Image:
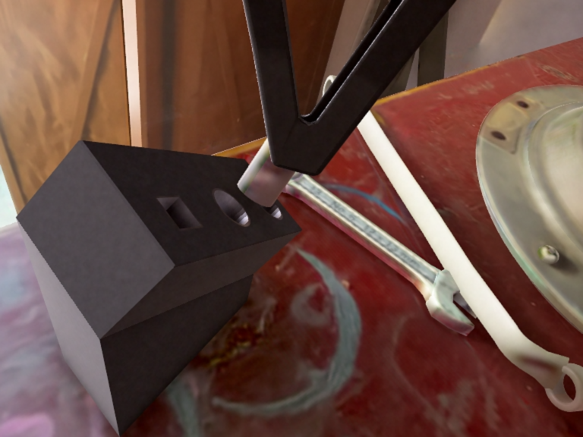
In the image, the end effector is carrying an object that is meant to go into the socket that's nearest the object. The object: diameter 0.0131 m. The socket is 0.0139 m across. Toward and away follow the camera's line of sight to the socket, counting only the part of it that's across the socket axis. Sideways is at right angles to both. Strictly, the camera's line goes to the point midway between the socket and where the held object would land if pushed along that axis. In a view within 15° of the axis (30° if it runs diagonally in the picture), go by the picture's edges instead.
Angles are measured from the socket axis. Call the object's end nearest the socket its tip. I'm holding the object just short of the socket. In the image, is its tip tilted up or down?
Down
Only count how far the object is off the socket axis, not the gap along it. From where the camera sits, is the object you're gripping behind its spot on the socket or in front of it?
Behind
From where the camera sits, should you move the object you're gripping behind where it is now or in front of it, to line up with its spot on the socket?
In front
